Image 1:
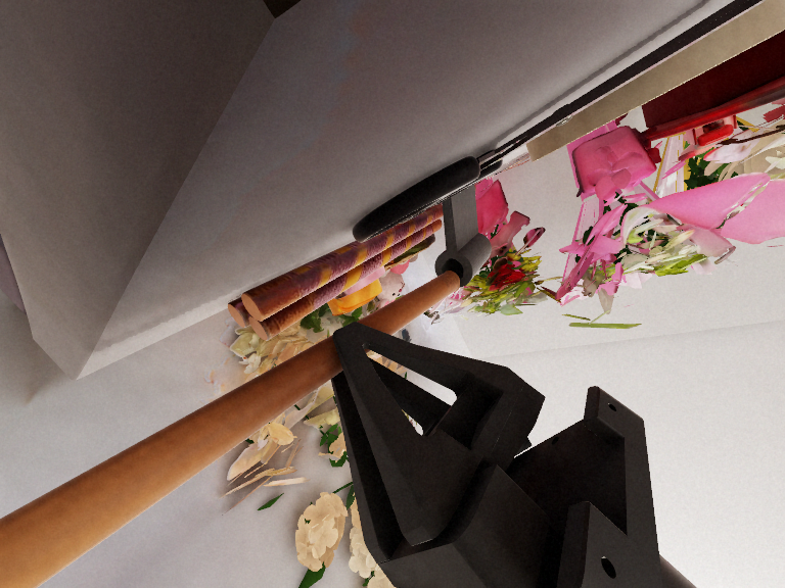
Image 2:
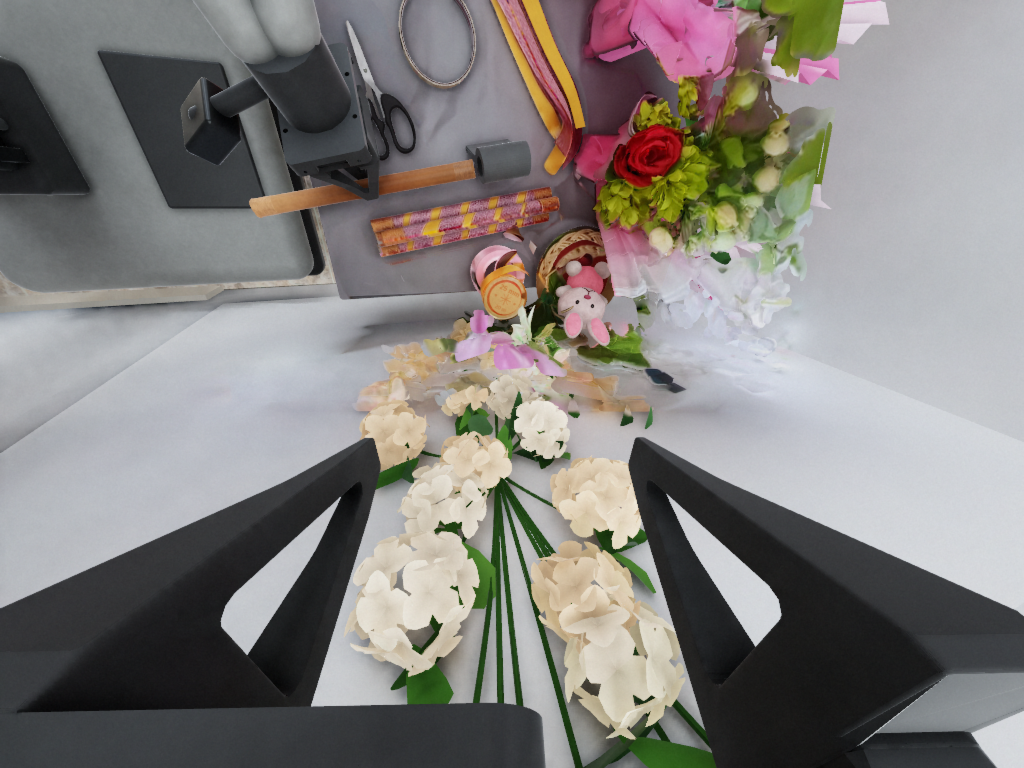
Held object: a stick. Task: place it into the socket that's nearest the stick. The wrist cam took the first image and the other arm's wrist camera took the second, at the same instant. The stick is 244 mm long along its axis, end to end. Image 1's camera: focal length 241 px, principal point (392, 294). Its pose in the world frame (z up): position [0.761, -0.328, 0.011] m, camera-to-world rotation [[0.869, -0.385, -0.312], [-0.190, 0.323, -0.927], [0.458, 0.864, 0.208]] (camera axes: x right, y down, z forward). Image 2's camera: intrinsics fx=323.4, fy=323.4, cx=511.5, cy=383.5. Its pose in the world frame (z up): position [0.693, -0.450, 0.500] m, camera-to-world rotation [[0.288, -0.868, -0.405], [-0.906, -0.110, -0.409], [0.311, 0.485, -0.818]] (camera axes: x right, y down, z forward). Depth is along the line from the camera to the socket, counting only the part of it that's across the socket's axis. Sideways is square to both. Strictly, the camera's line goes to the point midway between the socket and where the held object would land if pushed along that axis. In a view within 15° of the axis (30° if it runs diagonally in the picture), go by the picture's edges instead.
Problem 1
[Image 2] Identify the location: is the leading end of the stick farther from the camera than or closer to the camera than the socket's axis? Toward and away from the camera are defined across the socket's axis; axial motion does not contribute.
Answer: closer
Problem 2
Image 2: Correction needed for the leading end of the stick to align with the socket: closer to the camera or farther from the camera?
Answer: farther
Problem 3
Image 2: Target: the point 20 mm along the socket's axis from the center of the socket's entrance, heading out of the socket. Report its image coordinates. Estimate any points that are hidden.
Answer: (463, 169)
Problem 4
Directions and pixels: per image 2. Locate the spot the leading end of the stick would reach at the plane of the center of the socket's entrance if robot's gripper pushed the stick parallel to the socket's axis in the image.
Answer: (481, 167)
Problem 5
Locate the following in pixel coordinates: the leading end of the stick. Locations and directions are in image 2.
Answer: (474, 168)
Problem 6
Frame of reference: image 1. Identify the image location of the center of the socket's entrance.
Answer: (452, 270)
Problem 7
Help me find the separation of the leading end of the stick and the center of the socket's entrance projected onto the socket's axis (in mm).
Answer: 8.7 mm
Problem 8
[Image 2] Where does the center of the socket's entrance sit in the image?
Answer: (479, 166)
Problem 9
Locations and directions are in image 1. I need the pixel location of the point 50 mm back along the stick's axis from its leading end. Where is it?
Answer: (419, 301)
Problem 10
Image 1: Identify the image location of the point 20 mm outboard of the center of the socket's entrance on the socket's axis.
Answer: (443, 279)
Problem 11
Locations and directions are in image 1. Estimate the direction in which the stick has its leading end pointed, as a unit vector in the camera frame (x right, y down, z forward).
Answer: [0.62, -0.32, 0.71]
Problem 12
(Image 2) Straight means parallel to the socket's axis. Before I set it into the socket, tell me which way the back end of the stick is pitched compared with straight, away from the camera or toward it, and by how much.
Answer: Away from the camera by 9°
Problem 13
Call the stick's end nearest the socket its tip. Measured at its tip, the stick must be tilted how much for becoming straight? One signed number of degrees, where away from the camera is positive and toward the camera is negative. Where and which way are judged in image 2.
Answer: +9°
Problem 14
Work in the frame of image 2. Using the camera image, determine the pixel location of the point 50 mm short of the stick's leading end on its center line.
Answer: (430, 176)
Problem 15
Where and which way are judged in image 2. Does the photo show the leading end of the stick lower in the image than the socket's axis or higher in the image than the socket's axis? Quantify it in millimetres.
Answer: lower, 1.2 mm
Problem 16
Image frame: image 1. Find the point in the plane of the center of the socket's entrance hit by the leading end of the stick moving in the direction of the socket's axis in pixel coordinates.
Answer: (454, 277)
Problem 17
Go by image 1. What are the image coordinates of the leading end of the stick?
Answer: (450, 281)
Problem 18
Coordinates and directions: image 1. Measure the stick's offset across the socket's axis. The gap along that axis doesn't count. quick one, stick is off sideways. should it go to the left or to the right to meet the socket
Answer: to the left
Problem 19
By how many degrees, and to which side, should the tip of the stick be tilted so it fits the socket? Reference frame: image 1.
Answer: 8° to the left
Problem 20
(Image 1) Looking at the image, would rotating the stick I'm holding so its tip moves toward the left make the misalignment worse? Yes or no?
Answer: No
